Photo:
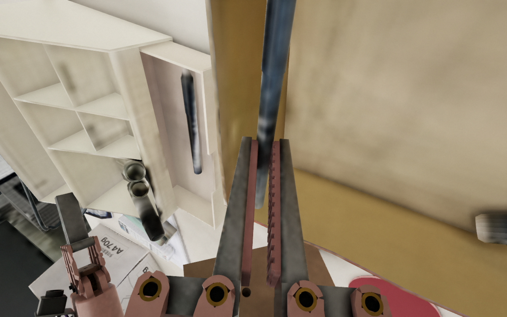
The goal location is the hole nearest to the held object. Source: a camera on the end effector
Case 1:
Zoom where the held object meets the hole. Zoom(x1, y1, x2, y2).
zoom(150, 130, 330, 310)
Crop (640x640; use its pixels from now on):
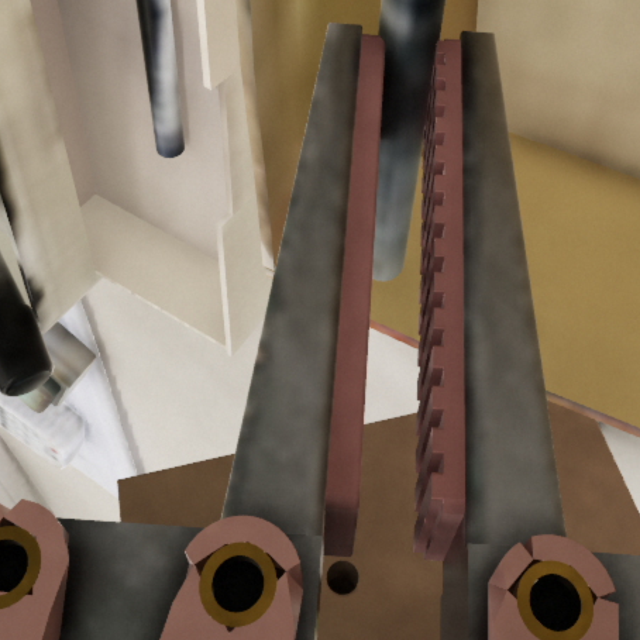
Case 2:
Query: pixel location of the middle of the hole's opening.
(342,577)
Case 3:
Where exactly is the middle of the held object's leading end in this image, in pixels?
(381,264)
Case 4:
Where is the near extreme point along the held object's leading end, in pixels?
(378,284)
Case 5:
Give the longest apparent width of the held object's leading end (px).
45
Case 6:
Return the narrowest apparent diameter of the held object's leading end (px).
39
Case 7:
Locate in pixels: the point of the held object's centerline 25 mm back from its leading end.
(391,183)
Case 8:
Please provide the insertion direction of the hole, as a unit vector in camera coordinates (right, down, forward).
[-0.07, 0.71, 0.70]
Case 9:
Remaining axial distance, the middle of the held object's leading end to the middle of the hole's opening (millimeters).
125 mm
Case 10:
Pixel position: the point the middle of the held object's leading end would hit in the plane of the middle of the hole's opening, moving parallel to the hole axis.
(345,541)
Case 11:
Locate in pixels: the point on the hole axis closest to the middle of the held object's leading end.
(378,308)
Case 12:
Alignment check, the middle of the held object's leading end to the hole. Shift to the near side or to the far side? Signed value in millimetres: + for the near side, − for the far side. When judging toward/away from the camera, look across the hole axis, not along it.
+9
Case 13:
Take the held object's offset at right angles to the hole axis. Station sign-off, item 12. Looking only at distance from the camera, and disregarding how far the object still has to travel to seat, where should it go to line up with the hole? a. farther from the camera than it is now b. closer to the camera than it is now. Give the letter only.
b
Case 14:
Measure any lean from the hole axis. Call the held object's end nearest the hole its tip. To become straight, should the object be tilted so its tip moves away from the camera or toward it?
It should be tilted so its tip moves toward the camera.
